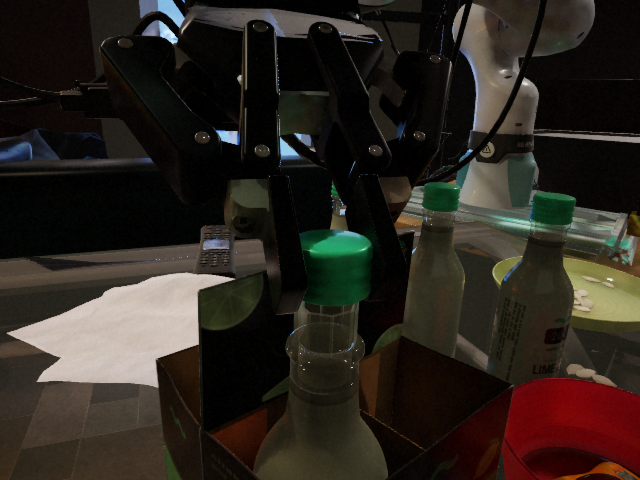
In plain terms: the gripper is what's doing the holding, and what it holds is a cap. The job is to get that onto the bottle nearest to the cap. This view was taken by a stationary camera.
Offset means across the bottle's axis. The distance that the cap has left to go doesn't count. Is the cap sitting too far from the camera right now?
Yes
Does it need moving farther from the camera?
No.
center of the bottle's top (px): [326, 301]
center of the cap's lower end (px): [329, 289]
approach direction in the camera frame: [-0.03, 0.95, 0.31]
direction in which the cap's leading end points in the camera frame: [-0.03, 0.95, 0.30]
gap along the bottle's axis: 2.4 mm
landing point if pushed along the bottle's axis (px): [329, 296]
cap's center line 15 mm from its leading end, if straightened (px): [331, 245]
